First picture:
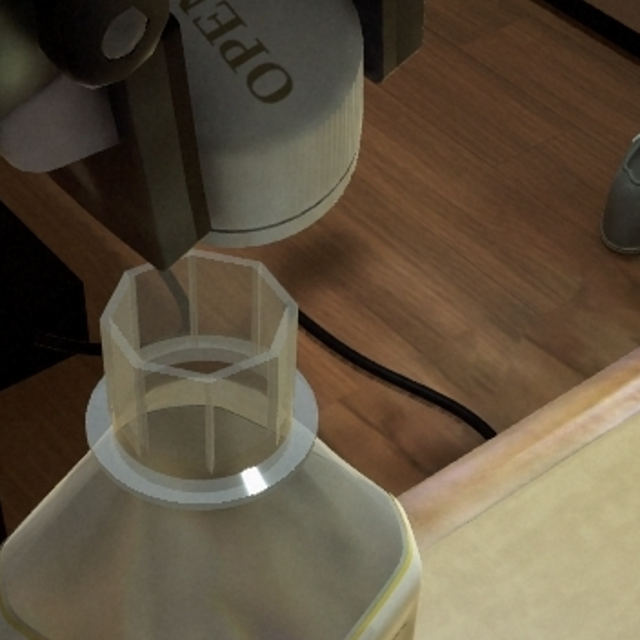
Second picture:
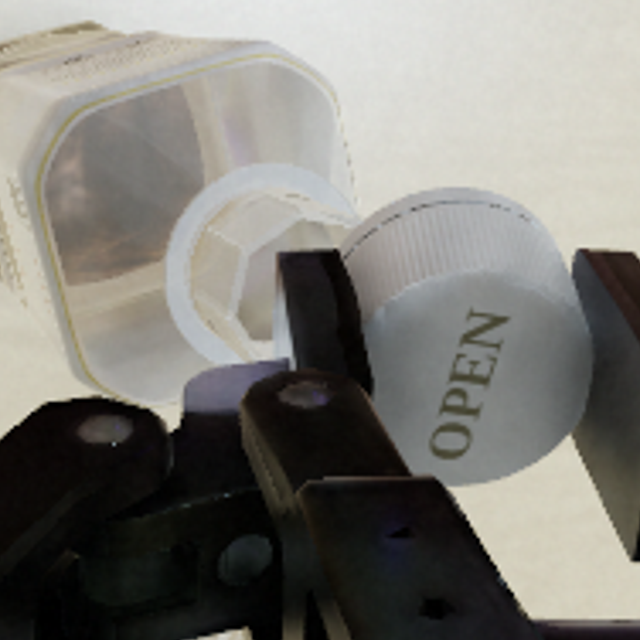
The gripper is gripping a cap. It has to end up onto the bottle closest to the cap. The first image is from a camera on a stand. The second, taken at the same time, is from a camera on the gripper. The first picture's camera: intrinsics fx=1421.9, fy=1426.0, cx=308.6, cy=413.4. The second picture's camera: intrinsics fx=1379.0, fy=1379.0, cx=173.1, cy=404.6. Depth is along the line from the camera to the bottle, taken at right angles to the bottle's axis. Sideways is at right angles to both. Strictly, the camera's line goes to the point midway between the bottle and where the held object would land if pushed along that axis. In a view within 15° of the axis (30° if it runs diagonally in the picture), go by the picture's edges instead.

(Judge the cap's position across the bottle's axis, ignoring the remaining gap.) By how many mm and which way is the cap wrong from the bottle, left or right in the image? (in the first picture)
5 mm right
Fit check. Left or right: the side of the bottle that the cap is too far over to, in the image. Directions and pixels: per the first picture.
Right
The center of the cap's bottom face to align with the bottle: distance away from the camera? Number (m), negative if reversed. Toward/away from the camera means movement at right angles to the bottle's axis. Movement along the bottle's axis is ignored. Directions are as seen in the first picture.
-0.009
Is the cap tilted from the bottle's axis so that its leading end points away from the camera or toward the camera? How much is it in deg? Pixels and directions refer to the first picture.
Away, 22.3°
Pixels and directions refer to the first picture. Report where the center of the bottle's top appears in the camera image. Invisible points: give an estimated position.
(200, 311)
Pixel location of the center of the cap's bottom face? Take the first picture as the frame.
(235, 137)
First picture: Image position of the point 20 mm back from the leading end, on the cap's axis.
(229, 40)
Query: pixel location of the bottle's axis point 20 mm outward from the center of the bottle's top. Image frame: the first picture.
(196, 188)
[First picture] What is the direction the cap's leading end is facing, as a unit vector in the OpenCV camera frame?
[-0.02, 0.36, 0.93]
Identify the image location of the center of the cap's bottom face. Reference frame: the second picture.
(442, 299)
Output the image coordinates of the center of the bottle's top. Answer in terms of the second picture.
(313, 297)
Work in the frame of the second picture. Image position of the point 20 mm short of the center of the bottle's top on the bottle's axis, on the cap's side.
(369, 330)
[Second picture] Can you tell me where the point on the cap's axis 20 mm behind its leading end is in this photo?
(467, 380)
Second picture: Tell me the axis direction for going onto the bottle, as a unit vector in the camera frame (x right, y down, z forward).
[-0.26, -0.28, 0.92]
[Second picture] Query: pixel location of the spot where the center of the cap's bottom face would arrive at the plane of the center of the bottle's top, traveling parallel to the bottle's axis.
(376, 268)
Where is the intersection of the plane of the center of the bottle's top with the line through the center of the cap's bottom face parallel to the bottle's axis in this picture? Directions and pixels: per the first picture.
(236, 266)
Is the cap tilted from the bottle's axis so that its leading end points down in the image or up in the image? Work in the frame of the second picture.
Up
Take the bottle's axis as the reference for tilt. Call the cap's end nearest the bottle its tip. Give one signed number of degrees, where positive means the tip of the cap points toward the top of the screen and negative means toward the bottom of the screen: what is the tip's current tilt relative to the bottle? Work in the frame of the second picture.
21.3
